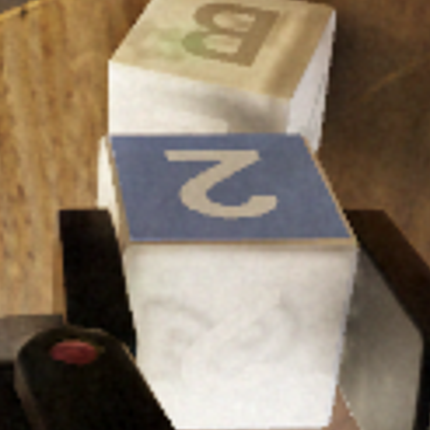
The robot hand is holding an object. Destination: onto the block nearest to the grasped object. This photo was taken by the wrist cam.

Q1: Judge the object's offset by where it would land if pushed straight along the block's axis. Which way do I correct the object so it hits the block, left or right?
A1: left
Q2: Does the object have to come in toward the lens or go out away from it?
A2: out
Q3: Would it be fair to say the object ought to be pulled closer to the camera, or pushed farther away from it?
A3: pushed
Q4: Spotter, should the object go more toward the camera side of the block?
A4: No
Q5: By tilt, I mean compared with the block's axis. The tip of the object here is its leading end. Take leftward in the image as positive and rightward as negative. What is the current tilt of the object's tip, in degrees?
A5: 21.8°
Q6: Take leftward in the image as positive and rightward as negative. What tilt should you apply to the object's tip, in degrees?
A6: -21.8°
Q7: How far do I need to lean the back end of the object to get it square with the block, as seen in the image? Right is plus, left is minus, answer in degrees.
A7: -21.8°
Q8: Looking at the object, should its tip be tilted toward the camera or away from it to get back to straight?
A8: toward
